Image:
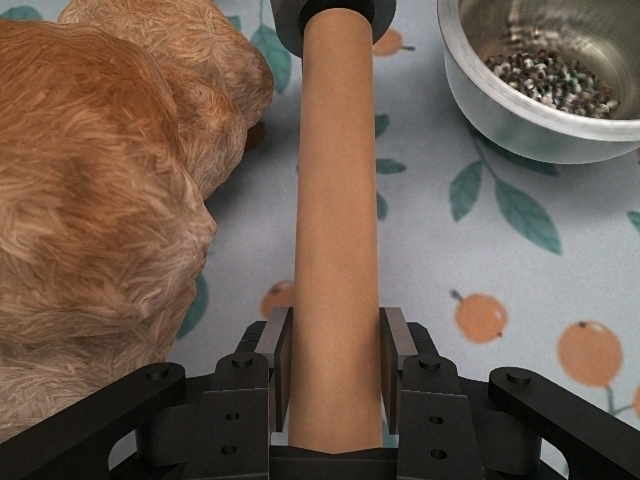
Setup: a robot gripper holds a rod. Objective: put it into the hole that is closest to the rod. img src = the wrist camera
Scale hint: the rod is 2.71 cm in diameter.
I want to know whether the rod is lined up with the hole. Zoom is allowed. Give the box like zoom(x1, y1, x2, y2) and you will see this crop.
zoom(200, 0, 500, 300)
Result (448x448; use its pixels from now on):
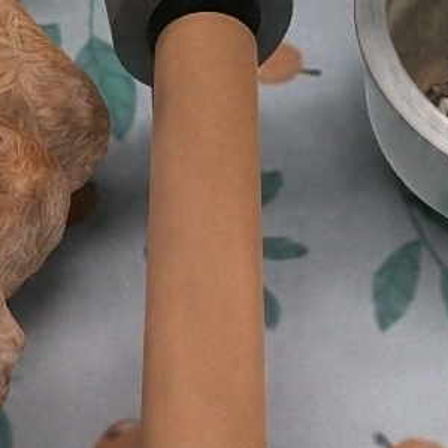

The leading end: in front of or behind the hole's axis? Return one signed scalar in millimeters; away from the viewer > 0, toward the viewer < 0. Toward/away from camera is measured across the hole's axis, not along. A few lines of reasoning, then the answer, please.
Leading end at [206, 49], hole at [203, 28]
Gap along the axis ≈ 4.6 mm
Pushed straight in, it lands at [202, 36]
Its miss has a component of 7.4 px away from the viewer
Scale that way ≈ 2.83 px/mm
Offset = 7.4 / 2.83 = 2.6 mm
Answer: +2.6

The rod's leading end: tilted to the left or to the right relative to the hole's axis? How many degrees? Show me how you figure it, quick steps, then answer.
Leading end at [206, 49]
50 mm back along its center line: [204, 211]
If it were straight, that would be at [246, 206]
The difference has a component of 41.2 px to the left
At about 4.15 px/mm, that's 41.2 / 4.15 = 9.9 mm
Its back end leans asin(9.9 / 50) = 11° that way, so its leading end points to the right
Answer: right, 11 degrees
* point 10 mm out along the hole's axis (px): [211, 57]
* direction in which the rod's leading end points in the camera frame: [0.02, -0.93, 0.36]
